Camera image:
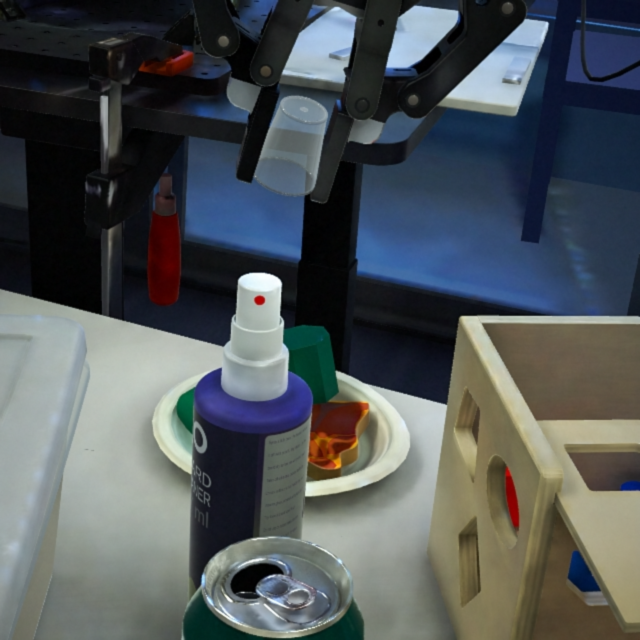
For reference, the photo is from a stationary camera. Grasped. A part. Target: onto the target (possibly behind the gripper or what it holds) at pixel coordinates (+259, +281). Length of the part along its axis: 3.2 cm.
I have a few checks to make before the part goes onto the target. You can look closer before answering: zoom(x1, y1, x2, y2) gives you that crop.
zoom(140, 60, 410, 330)
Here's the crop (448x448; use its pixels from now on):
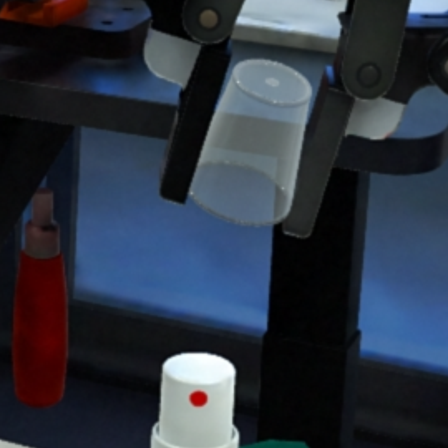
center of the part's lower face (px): x=238, y=194
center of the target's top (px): x=199, y=366
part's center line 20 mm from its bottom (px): x=259, y=123
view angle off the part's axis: 58°
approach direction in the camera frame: [-0.07, 0.89, 0.44]
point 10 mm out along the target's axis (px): x=201, y=329
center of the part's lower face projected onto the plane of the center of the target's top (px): x=227, y=359
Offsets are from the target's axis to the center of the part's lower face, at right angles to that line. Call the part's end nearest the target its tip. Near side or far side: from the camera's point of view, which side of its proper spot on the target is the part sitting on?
Far side
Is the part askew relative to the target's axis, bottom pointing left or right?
left
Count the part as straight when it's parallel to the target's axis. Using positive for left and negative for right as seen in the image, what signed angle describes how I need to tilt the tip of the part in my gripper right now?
-11°
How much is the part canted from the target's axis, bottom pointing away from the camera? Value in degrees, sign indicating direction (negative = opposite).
+13
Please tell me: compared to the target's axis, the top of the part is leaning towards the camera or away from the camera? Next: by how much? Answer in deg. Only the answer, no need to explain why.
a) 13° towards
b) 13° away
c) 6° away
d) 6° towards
a
